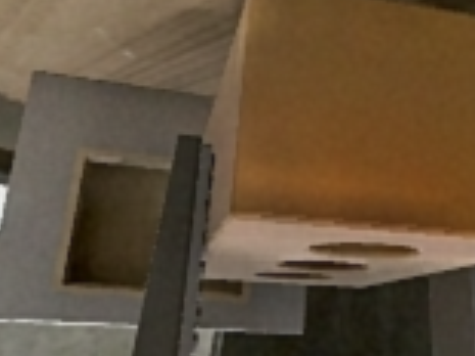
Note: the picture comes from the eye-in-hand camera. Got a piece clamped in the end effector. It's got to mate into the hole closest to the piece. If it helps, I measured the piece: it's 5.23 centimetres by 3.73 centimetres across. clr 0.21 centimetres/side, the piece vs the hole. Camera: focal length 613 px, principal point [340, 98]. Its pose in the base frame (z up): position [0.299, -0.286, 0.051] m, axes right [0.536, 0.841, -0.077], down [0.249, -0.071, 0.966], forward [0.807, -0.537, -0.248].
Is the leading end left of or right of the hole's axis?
right
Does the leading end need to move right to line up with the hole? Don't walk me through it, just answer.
no
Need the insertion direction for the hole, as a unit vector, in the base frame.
[0.64, -0.76, 0.00]
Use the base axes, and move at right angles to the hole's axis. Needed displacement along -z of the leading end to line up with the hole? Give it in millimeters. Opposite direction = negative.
-4.6
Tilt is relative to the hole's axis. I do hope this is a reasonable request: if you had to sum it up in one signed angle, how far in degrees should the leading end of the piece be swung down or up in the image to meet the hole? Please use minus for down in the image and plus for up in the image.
+7°
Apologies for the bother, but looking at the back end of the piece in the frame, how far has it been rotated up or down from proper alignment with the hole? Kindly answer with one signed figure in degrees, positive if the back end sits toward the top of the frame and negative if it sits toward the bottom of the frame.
+7°
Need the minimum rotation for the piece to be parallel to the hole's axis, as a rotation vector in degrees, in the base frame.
[6, 5, -1]
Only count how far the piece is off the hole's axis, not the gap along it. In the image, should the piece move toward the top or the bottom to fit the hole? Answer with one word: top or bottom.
bottom
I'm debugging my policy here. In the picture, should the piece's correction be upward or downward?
Downward
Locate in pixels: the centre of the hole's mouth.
[164, 226]
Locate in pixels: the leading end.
[281, 217]
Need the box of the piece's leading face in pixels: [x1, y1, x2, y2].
[184, 148, 364, 287]
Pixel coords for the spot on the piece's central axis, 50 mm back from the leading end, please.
[325, 181]
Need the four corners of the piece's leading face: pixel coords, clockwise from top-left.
[199, 148], [364, 166], [362, 287], [184, 277]
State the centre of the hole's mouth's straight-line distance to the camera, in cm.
21.7 cm
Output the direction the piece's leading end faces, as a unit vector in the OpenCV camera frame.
[-0.29, 0.34, 0.90]
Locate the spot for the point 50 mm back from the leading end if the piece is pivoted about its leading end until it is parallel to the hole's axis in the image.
[327, 210]
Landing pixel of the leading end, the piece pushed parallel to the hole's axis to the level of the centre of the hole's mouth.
[261, 220]
